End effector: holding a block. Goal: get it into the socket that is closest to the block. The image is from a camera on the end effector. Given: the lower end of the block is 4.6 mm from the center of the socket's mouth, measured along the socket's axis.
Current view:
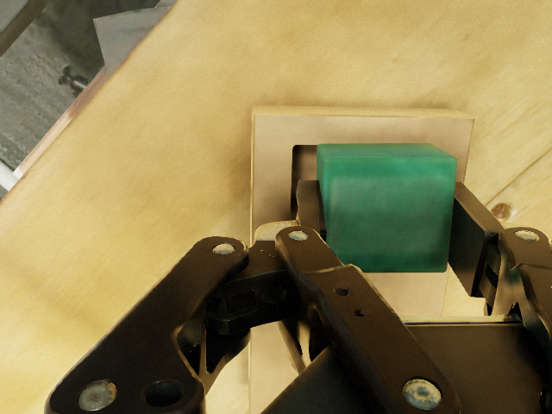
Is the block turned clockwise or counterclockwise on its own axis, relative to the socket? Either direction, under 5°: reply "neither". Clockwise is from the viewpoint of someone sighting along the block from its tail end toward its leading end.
neither

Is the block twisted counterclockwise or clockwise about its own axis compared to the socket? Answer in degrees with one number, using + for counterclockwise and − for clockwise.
2

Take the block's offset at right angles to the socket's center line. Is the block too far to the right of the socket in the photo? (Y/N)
Y

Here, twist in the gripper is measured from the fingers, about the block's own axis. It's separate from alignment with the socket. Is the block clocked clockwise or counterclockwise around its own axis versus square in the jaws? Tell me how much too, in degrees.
0°

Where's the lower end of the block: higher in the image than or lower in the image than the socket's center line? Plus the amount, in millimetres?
2.7 mm higher

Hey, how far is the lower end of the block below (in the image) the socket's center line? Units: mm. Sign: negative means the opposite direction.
-2.7

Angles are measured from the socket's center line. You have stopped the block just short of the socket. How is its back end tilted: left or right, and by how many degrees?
Left, 4°

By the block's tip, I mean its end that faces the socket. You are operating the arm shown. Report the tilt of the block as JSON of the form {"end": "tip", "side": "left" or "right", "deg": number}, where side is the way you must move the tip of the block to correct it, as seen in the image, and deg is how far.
{"end": "tip", "side": "left", "deg": 4}

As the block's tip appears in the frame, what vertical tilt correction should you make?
Tip tilted up

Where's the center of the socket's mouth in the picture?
[347, 198]

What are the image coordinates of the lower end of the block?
[371, 194]

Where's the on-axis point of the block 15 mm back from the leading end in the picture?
[380, 206]

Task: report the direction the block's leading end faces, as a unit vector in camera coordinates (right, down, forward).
[-0.01, -0.28, 0.96]

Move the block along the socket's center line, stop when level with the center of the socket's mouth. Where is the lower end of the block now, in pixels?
[368, 190]
